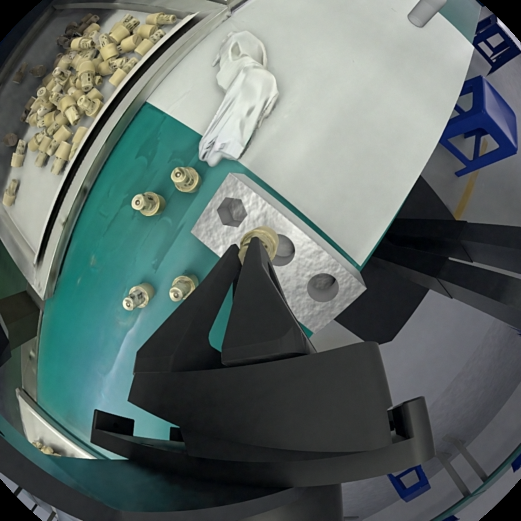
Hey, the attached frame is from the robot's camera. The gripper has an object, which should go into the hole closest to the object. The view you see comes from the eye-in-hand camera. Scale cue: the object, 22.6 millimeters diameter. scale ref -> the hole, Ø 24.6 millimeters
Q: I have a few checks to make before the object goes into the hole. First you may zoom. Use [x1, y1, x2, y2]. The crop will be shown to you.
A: [190, 180, 300, 290]
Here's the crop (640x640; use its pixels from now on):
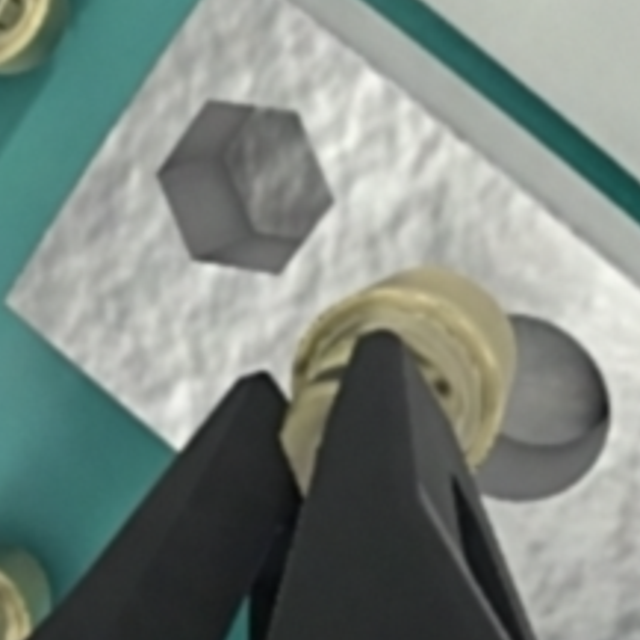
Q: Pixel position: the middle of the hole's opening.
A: (513, 409)
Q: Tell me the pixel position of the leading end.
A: (432, 350)
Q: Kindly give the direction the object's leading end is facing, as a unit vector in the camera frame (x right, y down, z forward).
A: [0.22, -0.33, 0.92]
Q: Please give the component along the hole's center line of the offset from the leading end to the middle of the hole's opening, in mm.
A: 10.0 mm
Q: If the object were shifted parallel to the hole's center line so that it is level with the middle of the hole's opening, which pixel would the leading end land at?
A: (449, 331)
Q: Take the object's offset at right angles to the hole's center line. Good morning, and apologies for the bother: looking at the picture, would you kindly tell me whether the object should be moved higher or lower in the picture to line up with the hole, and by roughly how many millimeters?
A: Lower, by 9.5 mm
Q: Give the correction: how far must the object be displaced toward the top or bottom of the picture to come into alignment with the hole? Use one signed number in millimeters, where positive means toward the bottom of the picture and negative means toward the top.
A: +9.5 mm
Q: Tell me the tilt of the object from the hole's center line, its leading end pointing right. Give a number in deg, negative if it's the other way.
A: -1
